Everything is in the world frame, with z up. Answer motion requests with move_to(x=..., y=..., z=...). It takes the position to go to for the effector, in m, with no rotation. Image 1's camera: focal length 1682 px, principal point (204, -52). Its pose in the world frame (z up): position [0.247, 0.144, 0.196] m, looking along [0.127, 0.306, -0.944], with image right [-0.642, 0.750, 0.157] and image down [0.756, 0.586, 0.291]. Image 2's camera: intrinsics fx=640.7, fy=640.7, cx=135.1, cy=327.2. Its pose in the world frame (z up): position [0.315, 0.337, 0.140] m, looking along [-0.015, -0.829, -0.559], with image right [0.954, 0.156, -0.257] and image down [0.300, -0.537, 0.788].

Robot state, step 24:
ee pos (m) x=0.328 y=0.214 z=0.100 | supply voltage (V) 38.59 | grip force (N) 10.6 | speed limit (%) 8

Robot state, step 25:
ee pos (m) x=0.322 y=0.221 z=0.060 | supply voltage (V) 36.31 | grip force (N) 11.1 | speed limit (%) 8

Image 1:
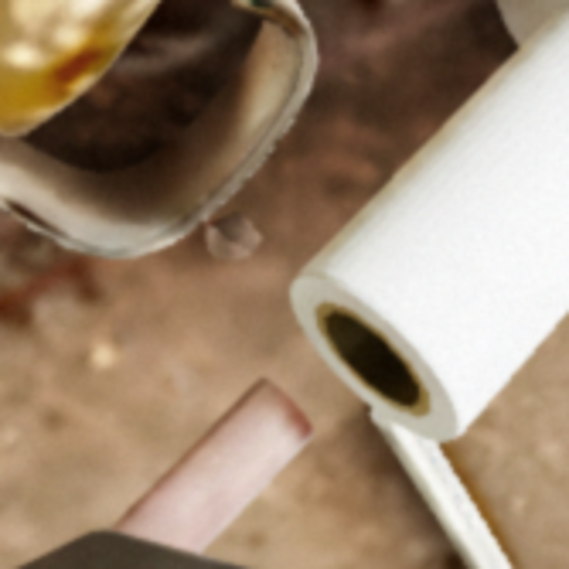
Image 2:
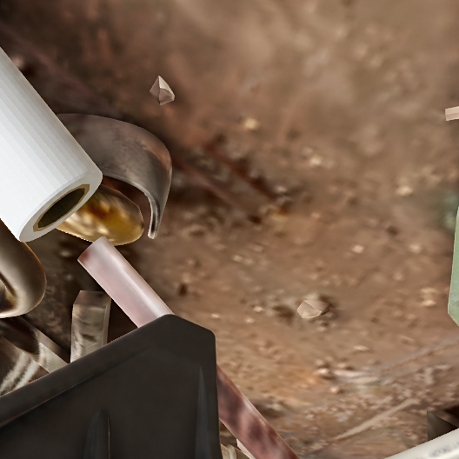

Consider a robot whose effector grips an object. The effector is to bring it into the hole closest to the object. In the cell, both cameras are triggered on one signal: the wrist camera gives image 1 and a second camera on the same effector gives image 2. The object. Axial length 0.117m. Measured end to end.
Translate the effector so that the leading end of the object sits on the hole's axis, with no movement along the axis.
move_to(x=0.322, y=0.224, z=0.061)
